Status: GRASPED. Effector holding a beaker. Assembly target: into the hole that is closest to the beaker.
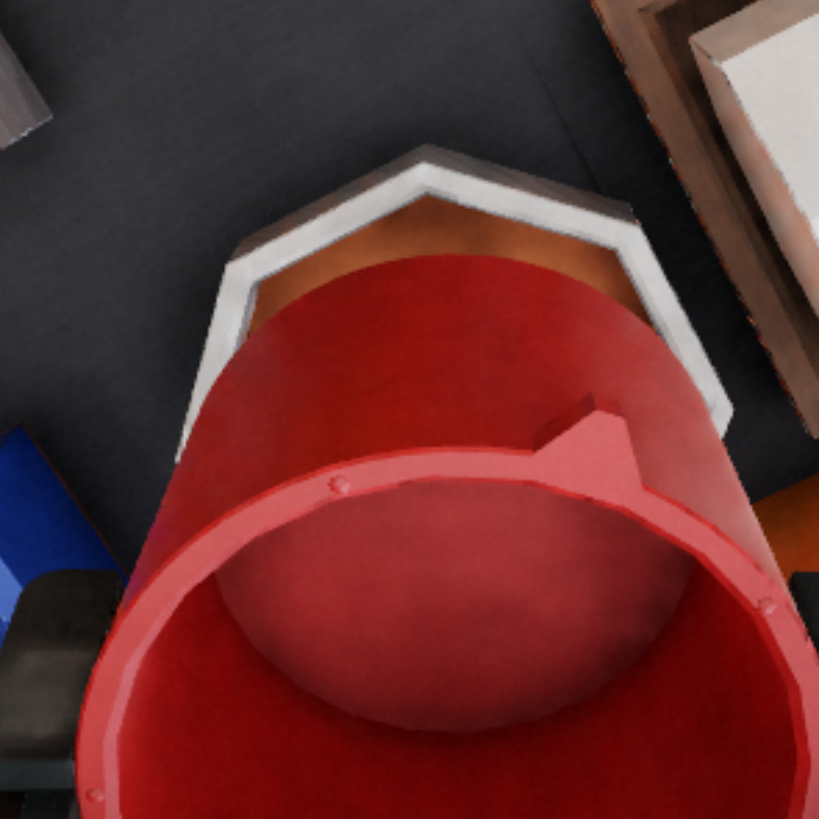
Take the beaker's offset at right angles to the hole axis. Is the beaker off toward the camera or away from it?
toward

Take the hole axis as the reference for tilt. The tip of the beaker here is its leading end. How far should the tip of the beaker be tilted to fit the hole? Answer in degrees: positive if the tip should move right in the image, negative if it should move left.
+2°

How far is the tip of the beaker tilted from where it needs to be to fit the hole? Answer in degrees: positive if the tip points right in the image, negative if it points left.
-2°
